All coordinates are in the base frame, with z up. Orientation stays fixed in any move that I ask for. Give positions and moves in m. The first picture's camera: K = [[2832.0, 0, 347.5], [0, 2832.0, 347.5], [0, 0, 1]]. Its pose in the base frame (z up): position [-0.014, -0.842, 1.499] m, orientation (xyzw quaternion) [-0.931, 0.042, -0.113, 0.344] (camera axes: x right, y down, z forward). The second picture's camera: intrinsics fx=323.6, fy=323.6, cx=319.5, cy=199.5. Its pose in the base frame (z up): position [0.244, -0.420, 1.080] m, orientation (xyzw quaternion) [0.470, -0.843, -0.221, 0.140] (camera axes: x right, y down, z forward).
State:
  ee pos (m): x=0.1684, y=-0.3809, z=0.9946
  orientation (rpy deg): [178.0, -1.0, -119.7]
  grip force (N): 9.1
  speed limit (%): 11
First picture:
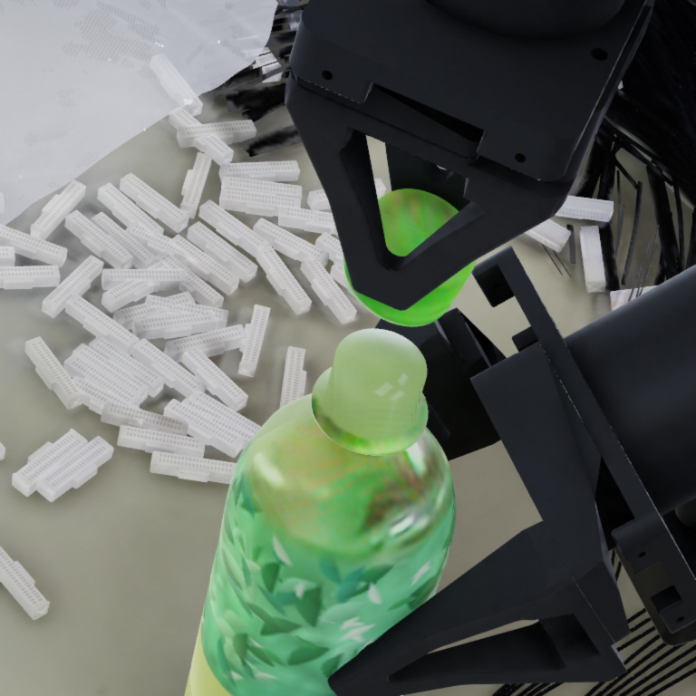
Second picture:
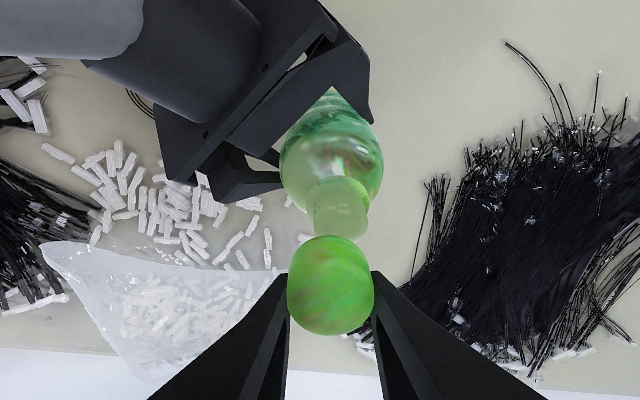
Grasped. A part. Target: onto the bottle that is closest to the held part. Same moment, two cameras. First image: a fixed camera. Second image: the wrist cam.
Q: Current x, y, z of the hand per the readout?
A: x=0.1684, y=-0.3809, z=0.9946
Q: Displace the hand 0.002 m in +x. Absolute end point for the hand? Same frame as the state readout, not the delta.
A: x=0.1704, y=-0.3809, z=0.9946
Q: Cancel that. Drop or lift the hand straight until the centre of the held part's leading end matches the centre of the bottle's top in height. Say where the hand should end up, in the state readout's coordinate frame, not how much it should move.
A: x=0.1684, y=-0.3809, z=0.9702
